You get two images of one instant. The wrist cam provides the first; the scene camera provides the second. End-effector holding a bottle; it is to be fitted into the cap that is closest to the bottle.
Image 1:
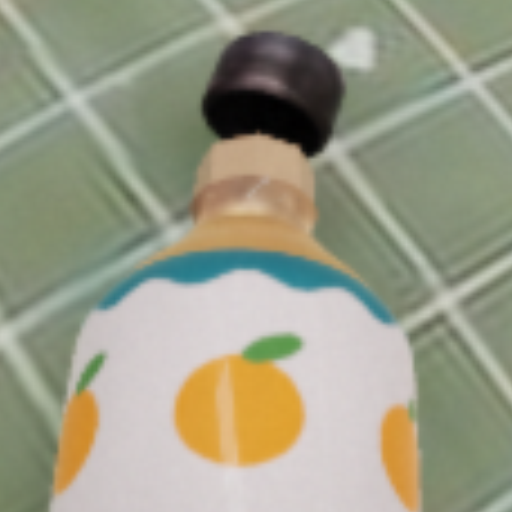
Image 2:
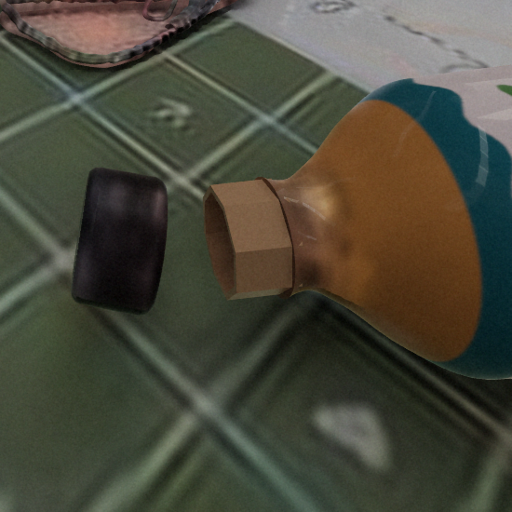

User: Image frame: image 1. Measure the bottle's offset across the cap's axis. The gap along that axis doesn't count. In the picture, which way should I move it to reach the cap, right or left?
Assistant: left

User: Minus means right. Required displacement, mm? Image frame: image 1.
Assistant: 1.6 mm

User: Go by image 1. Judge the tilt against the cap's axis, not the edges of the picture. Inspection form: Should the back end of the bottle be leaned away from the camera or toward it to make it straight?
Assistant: The back end should be leaned 11° away from the camera.

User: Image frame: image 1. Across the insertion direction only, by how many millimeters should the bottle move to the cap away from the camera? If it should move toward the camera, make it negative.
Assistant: +2.8 mm

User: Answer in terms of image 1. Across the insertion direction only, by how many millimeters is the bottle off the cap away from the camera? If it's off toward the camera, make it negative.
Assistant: -2.8 mm

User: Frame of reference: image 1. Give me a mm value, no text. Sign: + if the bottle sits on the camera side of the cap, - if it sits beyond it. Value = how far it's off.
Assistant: 2.8

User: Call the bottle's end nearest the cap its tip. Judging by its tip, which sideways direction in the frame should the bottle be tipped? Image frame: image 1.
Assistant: Right

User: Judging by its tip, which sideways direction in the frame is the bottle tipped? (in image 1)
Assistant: Left

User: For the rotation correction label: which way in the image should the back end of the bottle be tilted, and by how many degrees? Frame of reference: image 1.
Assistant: Left, 12°
